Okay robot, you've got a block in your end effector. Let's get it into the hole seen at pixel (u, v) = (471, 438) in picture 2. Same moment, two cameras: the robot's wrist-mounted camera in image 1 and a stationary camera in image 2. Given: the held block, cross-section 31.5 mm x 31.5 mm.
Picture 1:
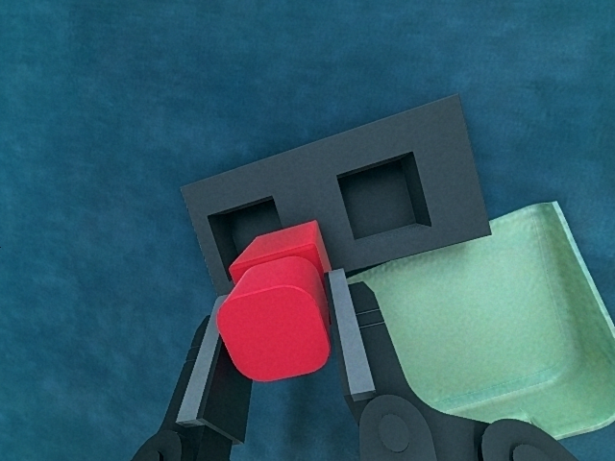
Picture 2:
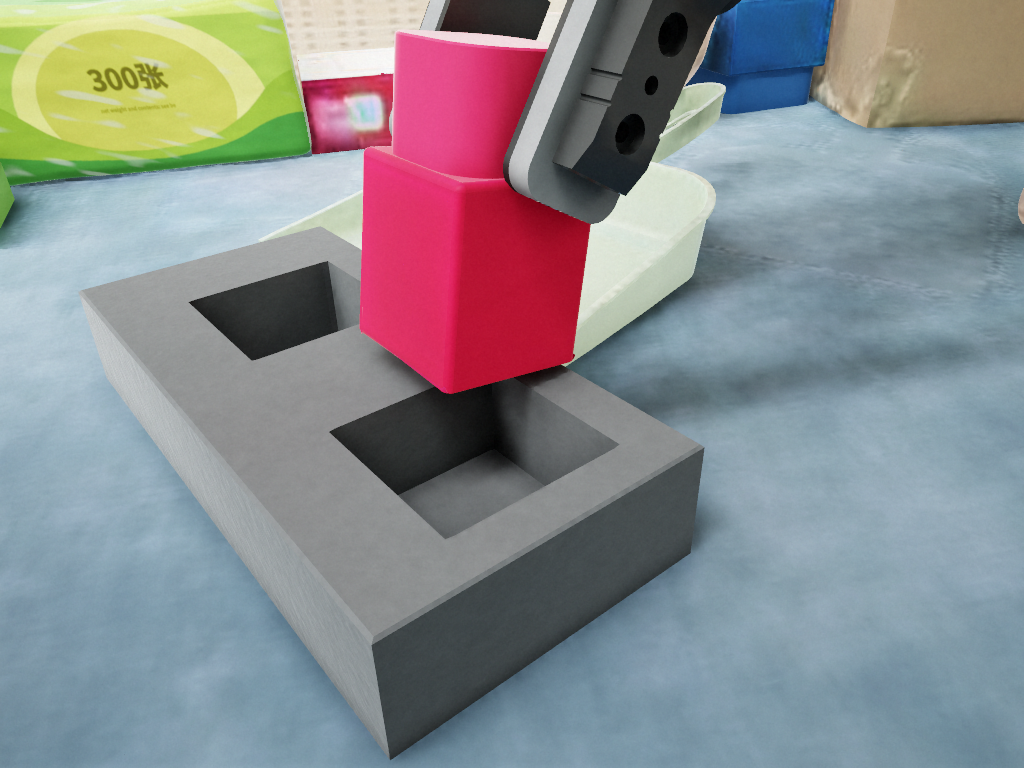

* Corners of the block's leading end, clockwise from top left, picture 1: (255, 237), (316, 219), (334, 277), (276, 292)
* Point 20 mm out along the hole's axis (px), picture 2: (466, 339)

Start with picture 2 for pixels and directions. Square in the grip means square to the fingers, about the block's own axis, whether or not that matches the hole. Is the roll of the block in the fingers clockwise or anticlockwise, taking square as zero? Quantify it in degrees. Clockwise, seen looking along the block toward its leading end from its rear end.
Anticlockwise, 1°
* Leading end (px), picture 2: (466, 347)
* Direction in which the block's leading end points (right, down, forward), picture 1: [0.05, -0.26, 0.97]
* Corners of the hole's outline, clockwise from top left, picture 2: (328, 431), (490, 363), (620, 444), (446, 540)

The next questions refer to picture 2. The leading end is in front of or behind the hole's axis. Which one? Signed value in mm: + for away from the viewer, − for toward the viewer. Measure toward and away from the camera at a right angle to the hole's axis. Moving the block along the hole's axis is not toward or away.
+25.9

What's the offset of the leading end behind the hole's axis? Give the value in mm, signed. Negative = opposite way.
+25.9
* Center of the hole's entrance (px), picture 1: (249, 240)
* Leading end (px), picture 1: (295, 257)

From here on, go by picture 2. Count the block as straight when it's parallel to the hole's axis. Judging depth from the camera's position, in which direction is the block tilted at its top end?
Away from the camera's position

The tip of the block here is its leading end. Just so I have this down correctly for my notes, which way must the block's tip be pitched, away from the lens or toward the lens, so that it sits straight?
Away
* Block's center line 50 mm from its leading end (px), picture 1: (278, 319)
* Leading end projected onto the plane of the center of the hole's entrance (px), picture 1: (296, 255)
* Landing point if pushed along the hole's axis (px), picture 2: (467, 364)

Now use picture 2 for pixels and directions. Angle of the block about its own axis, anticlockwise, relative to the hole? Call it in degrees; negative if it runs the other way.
0

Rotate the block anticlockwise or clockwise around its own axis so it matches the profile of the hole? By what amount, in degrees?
0°
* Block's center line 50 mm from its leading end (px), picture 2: (485, 87)
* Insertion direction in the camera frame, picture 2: [0.02, 0.85, 0.53]
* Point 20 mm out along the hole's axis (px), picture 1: (234, 247)

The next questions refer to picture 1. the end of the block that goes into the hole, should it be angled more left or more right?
right

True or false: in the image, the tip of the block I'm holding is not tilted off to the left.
False

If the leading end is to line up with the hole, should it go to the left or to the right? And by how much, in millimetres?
Left, 24.7 mm

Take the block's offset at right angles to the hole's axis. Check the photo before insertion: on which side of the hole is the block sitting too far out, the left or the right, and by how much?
The right, 24.7 mm
